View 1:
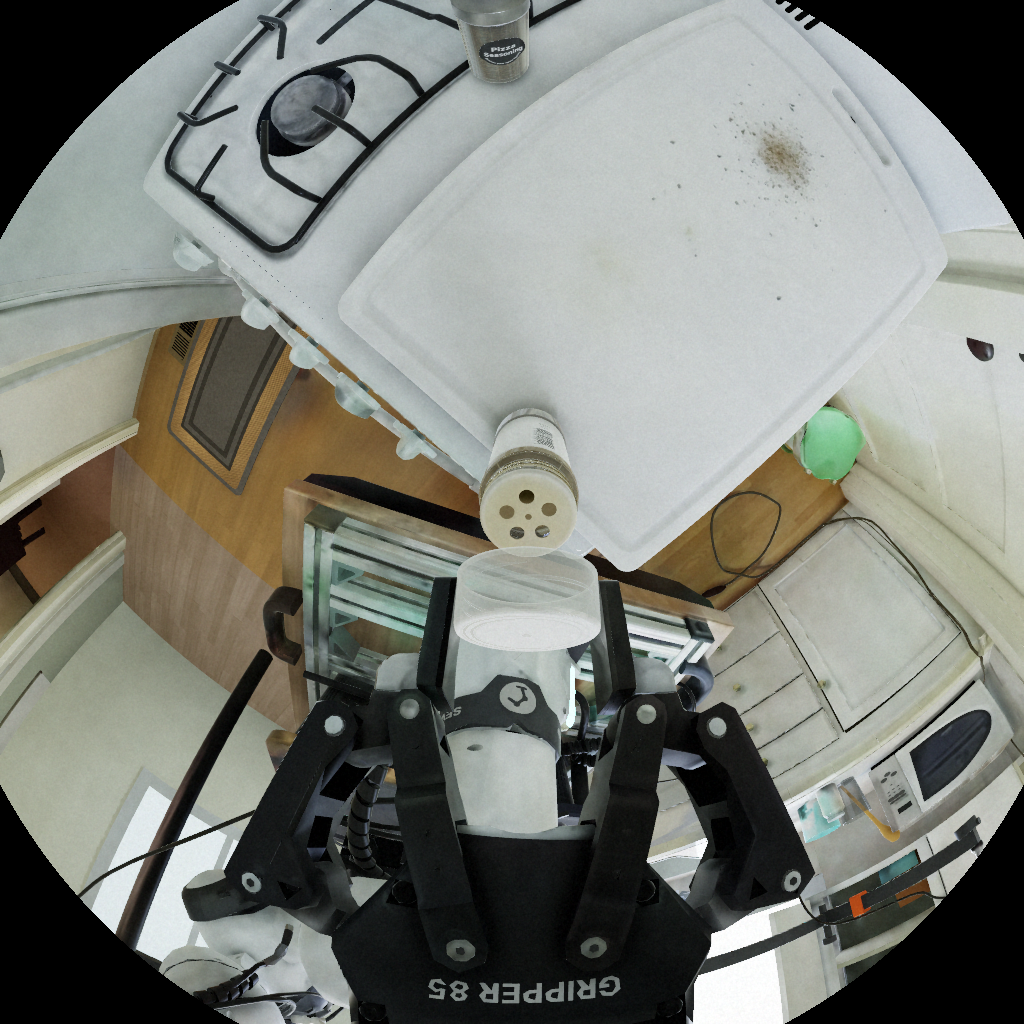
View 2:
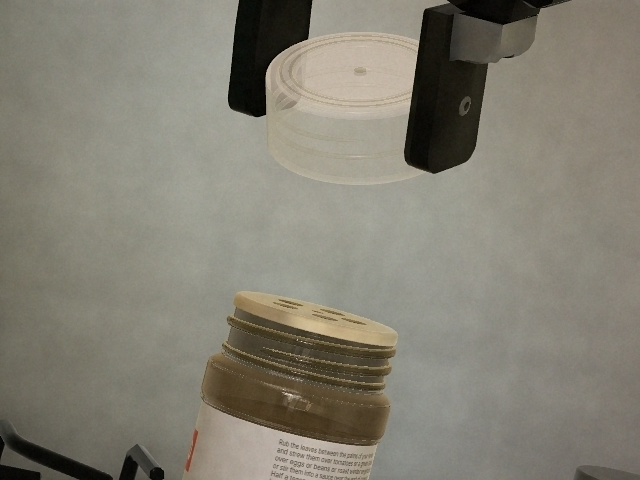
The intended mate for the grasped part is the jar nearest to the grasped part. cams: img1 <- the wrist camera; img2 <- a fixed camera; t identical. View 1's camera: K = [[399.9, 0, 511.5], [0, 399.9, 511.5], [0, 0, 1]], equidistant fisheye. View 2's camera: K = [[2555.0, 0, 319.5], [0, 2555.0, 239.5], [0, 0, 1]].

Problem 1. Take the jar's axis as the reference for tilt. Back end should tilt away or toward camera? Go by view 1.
toward
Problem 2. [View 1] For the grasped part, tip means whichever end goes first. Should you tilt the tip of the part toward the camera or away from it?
away
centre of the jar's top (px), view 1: (528, 517)
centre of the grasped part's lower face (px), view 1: (527, 579)
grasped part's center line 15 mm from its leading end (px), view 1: (526, 625)
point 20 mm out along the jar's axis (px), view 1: (528, 543)
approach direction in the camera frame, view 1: [0.04, -0.46, 0.89]
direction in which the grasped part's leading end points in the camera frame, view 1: [0.03, -0.84, 0.55]
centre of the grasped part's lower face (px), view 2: (360, 140)
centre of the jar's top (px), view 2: (317, 311)
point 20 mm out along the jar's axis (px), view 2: (339, 228)
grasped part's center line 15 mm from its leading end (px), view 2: (360, 82)
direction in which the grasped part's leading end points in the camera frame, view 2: [0.01, 0.87, 0.50]
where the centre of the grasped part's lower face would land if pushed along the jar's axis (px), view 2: (316, 311)
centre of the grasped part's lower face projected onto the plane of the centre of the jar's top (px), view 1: (527, 517)
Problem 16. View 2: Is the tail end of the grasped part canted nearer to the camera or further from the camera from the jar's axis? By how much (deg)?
nearer, 27°
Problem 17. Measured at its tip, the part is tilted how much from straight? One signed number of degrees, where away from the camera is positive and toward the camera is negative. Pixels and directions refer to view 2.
+27°
